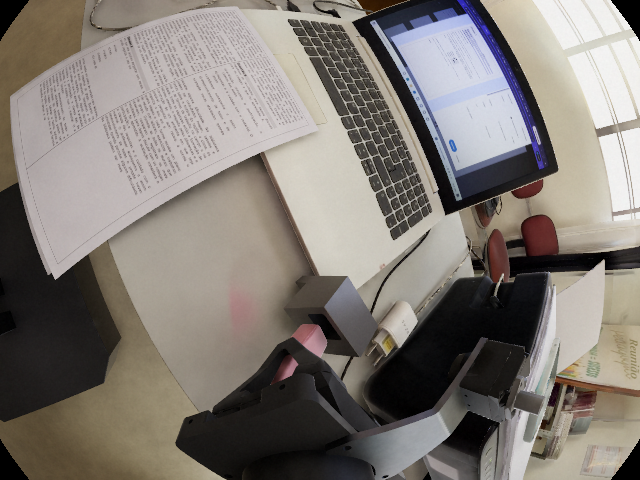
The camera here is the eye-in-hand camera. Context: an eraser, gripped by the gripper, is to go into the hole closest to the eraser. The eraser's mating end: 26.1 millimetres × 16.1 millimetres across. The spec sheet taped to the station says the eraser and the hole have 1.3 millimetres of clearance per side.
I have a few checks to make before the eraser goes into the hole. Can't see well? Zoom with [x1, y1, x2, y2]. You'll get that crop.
[250, 270, 370, 390]
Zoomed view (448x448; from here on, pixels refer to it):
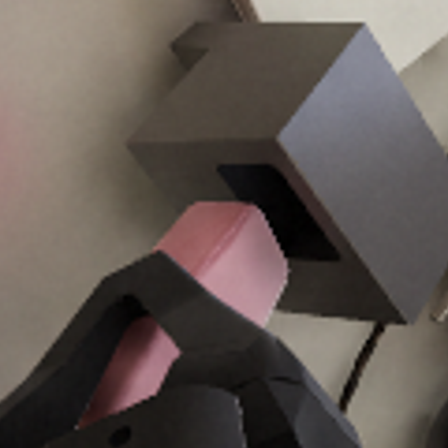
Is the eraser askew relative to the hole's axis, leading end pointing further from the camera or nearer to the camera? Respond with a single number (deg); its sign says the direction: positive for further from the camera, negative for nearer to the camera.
7
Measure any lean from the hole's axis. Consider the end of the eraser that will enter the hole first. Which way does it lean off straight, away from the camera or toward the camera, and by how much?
Away from the camera, 7°
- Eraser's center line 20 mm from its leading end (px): (201, 300)
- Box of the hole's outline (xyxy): [212, 163, 346, 262]
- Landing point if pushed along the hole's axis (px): (255, 218)
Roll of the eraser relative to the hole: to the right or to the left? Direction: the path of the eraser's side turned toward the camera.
Right
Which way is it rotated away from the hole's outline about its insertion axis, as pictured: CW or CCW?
CW
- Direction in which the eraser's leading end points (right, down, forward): [0.43, -0.47, 0.77]
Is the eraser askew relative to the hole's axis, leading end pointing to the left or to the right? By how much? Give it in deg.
4 degrees left
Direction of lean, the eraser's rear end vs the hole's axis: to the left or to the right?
Right
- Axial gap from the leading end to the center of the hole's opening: 3.7 mm
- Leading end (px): (245, 231)
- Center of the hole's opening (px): (278, 214)
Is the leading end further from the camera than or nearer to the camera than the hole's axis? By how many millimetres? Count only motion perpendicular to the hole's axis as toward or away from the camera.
8.0 mm further
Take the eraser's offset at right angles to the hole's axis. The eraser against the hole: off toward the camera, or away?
away
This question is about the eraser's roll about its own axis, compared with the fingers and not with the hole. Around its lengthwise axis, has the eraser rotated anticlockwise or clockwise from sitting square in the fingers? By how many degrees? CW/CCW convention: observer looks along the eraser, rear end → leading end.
10 degrees clockwise
